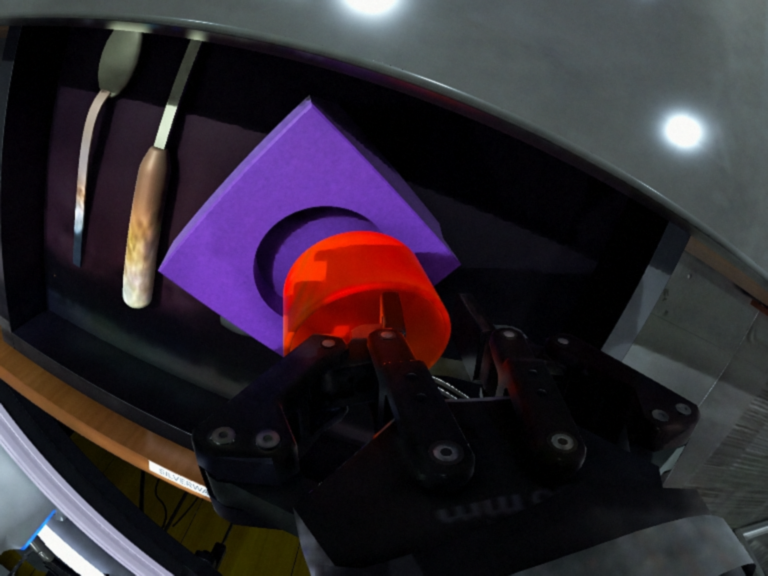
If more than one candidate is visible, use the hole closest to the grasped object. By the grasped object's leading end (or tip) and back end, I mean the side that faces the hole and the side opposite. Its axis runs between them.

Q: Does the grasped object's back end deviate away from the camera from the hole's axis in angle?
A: Yes
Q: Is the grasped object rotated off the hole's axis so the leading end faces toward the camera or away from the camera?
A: Toward
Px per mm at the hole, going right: 2.3
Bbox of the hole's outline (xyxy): [253, 206, 392, 326]
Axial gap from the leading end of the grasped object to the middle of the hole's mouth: 10.7 mm
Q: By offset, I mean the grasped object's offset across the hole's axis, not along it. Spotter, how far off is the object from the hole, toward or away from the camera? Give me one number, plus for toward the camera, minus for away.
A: -3.4 mm
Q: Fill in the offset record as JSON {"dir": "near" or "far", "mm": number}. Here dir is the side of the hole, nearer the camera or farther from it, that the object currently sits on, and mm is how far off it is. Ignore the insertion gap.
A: {"dir": "far", "mm": 3.4}
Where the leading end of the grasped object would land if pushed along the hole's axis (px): [349, 273]
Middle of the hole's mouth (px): [323, 271]
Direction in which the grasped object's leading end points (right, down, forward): [-0.23, -0.65, 0.73]
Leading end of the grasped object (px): [353, 287]
